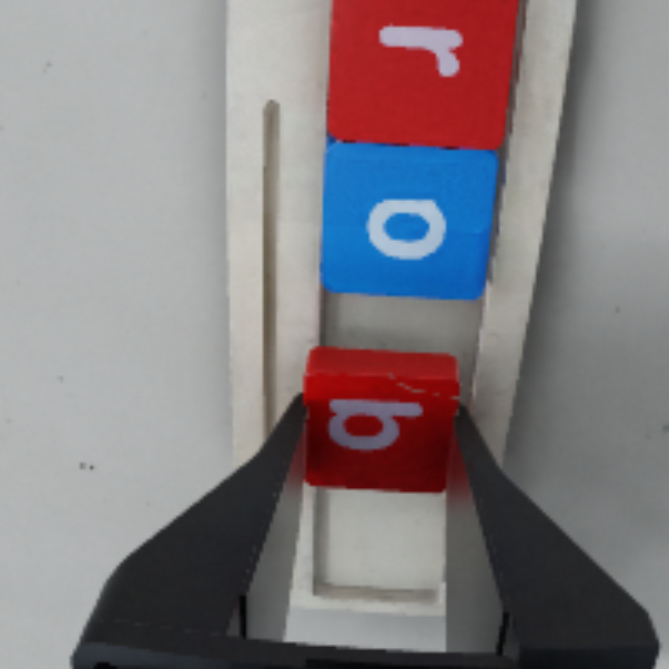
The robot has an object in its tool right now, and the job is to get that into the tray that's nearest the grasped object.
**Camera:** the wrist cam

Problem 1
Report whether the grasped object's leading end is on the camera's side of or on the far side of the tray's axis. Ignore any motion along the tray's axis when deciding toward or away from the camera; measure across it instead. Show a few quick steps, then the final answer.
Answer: Leading end at (380, 409), tray at (389, 461)
Gap along the axis ≈ 2.1 mm
Pushed straight in, it lands at (380, 403)
Its miss has a component of 57.3 px towards the camera
Scale that way ≈ 3.38 px/mm
Offset = 57.3 / 3.38 = 17.0 mm
Answer: Camera's side
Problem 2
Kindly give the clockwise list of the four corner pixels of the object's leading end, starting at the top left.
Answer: (307, 344), (460, 353), (445, 467), (306, 459)
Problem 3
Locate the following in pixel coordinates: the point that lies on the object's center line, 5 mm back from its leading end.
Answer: (379, 424)
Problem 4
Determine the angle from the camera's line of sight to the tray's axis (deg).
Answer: 42 deg
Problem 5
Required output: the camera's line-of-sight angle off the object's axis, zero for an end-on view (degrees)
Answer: 39 deg
